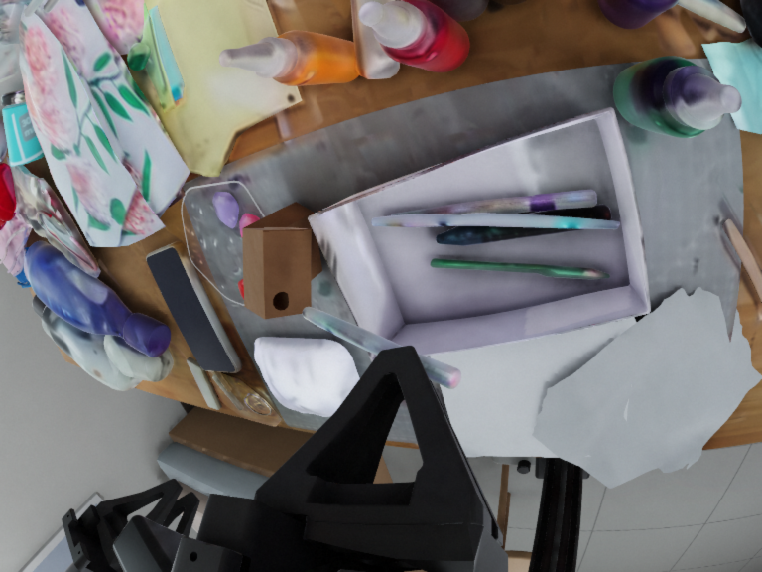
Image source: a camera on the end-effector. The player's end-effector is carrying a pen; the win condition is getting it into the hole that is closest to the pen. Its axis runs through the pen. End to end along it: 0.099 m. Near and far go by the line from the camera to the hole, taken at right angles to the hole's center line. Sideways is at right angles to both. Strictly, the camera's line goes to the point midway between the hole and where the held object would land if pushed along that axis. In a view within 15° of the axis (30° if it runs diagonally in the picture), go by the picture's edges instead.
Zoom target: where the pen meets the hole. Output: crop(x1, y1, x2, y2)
crop(260, 270, 370, 380)
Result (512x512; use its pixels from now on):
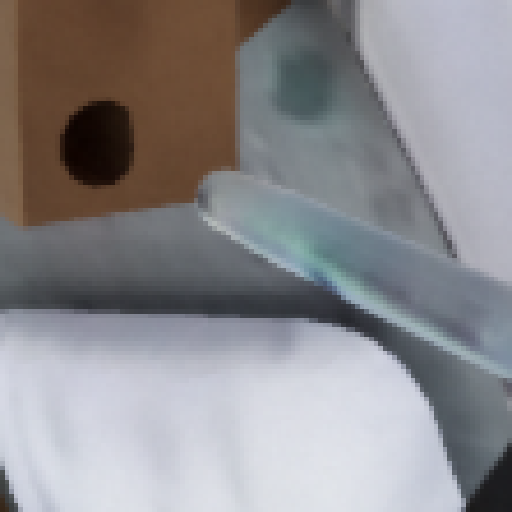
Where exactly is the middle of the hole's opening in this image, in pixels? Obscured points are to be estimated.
(101,143)
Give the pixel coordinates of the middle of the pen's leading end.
(213,193)
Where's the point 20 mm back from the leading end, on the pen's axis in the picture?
(314,241)
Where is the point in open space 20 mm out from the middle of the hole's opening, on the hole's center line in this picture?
(172,177)
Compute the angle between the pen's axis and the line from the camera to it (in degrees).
37
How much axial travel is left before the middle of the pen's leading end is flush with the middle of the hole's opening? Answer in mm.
24.7 mm
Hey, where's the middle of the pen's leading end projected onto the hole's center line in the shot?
(191,186)
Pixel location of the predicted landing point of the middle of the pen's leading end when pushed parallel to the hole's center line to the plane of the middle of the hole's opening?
(121,150)
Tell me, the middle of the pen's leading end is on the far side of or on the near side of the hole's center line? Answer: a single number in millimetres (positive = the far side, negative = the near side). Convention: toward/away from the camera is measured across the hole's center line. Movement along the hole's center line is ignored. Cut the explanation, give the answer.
3.1
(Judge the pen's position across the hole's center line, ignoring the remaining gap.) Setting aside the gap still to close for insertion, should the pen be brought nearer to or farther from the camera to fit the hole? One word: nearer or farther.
nearer
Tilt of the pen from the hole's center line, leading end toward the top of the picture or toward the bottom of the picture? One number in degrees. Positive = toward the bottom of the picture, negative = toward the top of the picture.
-1
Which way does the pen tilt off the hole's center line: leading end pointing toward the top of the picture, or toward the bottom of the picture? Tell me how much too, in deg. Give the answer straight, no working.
1° up
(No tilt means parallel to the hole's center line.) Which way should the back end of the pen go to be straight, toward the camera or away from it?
Toward the camera, by 5°.
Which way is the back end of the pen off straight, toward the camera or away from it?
Away from the camera, by 5°.
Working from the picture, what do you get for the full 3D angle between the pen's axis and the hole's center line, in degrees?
5
